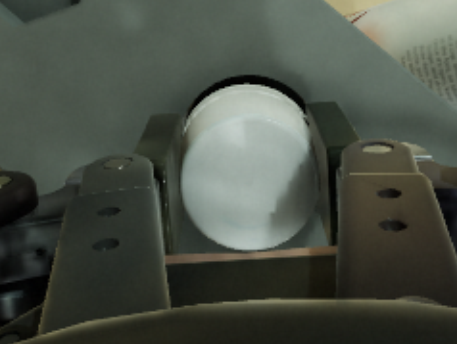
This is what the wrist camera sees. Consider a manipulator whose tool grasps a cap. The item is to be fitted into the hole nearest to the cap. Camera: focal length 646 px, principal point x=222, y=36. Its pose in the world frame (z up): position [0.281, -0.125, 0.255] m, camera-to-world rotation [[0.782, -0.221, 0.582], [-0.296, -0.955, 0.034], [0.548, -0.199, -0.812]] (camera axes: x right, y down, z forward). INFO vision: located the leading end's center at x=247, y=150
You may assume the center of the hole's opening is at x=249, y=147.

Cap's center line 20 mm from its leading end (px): x=249, y=179
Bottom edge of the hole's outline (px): x=249, y=221
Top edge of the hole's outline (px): x=249, y=74
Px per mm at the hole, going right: 4.0
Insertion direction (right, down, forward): [0.04, 0.02, 1.00]
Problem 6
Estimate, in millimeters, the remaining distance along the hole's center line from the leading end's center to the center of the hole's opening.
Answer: Can't tell exactly when looking along the axis: probably 2 to 19 mm. A look from the side would help.
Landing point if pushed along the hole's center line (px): x=247, y=147
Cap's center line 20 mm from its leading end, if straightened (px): x=246, y=165
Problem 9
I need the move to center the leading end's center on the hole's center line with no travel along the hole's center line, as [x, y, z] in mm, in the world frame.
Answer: [0.3, -0.3, 0.3]
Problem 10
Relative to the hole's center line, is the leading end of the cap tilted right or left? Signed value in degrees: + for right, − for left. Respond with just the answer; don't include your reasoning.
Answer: -1
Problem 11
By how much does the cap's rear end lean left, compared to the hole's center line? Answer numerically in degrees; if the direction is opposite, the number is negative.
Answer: -1
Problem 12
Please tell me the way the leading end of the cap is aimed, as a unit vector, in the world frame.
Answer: [0.62, 0.15, -0.77]
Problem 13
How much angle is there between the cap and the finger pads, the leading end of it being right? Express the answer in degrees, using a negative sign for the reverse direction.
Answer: 0
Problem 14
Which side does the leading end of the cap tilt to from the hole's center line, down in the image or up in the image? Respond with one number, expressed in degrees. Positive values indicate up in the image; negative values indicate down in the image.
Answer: 8
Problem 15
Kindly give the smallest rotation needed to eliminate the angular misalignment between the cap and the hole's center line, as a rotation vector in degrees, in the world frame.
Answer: [-7, 1, -5]
